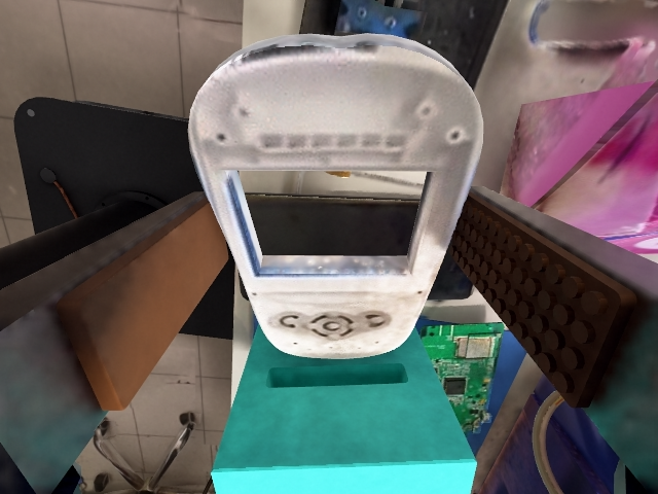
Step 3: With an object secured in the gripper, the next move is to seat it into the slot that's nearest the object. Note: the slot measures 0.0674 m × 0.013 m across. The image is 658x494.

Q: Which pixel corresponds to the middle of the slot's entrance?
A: (336, 375)
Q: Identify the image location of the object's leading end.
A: (338, 350)
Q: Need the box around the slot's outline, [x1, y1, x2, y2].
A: [264, 363, 409, 388]
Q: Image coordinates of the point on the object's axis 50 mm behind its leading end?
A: (338, 290)
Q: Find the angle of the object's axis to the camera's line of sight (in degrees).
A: 25°
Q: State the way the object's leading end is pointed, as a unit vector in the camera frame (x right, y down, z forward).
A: [0.02, 0.69, 0.72]
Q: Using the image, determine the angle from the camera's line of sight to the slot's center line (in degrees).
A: 46°
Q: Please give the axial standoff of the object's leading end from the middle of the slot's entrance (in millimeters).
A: 9.1 mm
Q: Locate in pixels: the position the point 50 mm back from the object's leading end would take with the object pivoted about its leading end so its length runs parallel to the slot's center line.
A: (336, 257)
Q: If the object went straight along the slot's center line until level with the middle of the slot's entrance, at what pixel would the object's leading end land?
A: (338, 365)
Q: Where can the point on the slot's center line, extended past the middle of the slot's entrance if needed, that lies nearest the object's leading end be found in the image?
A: (336, 360)
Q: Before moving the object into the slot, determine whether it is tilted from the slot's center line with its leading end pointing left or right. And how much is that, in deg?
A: 0°
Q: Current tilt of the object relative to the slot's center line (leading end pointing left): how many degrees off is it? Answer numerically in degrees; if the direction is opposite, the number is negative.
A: 0
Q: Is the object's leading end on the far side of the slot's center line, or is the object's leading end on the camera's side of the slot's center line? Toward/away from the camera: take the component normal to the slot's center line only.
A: far side
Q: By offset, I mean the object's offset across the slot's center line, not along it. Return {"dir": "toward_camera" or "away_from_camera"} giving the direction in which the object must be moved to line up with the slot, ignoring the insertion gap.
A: {"dir": "toward_camera"}
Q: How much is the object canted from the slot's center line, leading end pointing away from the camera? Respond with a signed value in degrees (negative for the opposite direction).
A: 24
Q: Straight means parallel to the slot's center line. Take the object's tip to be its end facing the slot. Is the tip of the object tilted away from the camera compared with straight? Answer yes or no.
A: yes
